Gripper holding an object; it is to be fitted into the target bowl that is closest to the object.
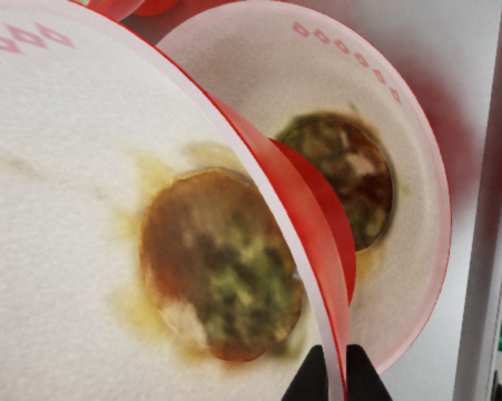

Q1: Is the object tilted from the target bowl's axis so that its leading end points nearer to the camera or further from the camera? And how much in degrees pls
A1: Further, 1 deg

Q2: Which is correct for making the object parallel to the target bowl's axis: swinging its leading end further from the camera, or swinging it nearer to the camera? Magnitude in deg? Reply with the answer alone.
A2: Nearer, 1 deg

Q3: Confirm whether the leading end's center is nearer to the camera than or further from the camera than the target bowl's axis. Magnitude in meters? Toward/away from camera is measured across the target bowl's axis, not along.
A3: Further, 0.0055 m

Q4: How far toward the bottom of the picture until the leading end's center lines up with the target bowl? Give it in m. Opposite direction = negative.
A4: -0.0158

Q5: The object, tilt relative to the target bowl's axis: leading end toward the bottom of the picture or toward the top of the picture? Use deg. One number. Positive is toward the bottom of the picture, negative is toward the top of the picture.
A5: -1

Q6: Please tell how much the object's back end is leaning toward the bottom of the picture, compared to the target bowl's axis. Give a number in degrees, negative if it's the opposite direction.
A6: 1

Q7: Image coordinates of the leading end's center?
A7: (246, 251)

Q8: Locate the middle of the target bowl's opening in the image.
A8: (251, 212)

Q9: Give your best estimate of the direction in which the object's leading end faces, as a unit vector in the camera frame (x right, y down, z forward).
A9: [0.39, -0.18, 0.90]

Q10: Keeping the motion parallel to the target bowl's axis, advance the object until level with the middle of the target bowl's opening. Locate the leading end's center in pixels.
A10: (254, 248)

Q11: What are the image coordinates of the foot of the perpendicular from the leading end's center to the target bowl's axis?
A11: (243, 214)
